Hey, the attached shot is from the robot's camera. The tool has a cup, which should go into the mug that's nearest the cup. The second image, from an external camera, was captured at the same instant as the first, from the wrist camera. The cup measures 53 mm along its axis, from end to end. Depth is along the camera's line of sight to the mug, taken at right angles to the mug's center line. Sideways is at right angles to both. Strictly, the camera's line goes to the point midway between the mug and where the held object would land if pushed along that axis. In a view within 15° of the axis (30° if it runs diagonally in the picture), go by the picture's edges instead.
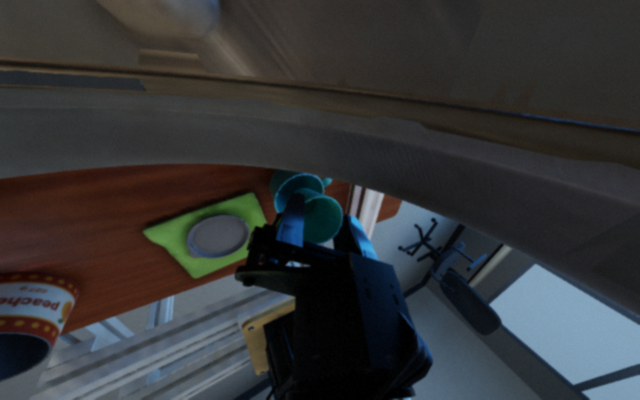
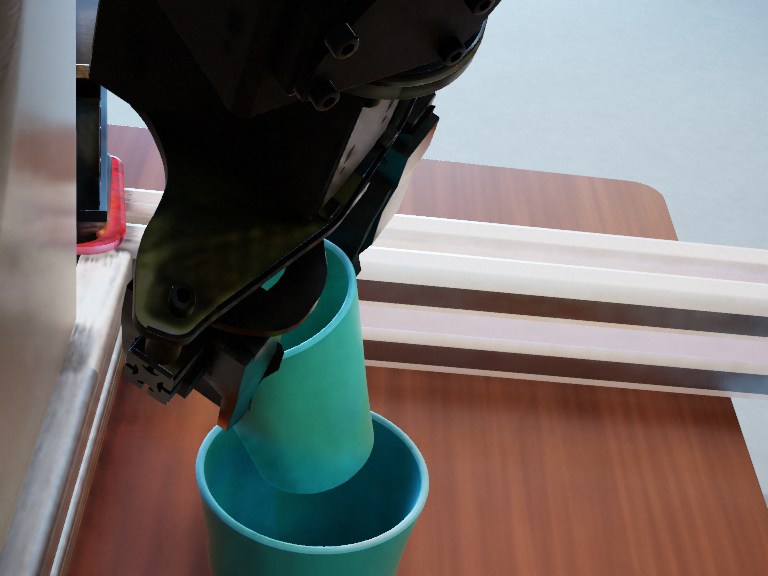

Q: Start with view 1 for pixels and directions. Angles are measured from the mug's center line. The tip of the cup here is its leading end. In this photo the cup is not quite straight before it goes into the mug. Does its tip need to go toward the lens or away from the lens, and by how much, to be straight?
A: Toward the lens, 20°

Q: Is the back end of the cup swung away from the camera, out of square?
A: No

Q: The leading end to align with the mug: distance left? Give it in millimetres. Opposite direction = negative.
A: -0.1

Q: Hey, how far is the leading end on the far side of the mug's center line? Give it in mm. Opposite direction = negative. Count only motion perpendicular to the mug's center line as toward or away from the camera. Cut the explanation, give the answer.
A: -0.4

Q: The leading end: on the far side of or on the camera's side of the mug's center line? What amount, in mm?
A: Camera's side, 0.4 mm
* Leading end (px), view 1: (303, 201)
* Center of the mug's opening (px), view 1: (300, 198)
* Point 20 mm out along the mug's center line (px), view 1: (308, 208)
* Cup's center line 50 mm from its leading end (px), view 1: (318, 219)
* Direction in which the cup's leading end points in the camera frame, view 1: [-0.32, -0.28, 0.90]
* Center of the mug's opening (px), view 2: (313, 467)
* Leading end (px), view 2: (315, 447)
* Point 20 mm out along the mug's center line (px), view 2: (321, 405)
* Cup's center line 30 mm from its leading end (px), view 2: (286, 365)
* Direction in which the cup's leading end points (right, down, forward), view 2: [0.18, 0.72, 0.67]
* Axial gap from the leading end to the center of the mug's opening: 6.8 mm
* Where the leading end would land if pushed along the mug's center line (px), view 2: (312, 468)
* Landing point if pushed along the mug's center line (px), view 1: (300, 198)
